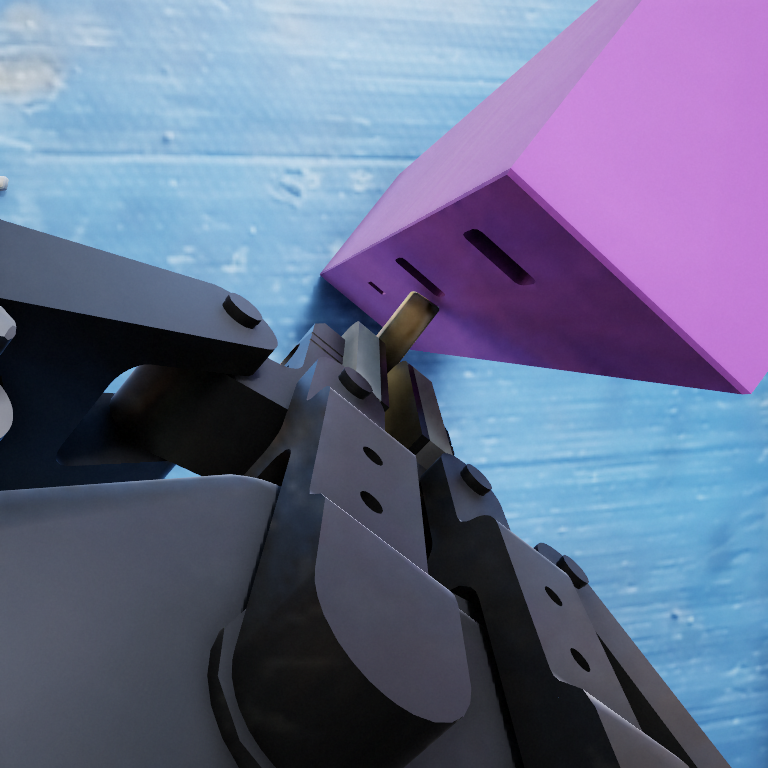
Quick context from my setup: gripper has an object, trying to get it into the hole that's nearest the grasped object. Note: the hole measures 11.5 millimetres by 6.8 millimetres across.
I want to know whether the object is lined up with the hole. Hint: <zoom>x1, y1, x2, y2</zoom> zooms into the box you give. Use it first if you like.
<zoom>370, 250, 500, 380</zoom>
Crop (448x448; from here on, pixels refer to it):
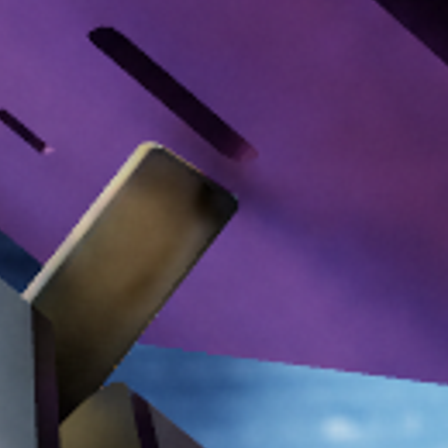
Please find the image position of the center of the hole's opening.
[172, 94]
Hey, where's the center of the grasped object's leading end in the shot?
[199, 165]
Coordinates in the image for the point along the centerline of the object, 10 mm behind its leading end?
[97, 296]
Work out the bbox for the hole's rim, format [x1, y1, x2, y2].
[81, 22, 266, 162]
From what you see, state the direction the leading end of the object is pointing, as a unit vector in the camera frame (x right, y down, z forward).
[0.61, -0.79, 0.08]
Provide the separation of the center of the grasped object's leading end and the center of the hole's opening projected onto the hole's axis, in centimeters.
0.05
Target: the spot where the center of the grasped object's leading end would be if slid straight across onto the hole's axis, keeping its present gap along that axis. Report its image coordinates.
[167, 101]
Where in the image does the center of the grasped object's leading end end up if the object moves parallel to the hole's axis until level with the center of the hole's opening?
[204, 158]
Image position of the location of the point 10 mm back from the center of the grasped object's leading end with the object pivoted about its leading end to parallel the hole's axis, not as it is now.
[97, 295]
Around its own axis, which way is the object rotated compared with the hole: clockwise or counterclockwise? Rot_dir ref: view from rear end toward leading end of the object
Clockwise
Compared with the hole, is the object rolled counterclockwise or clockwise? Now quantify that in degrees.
8.2 deg clockwise
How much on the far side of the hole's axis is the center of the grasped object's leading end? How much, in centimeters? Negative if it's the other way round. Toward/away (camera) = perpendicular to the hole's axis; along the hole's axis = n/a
0.83
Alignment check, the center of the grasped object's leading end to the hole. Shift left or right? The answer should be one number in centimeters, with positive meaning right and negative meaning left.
-0.37
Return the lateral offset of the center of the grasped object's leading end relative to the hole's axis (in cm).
0.91
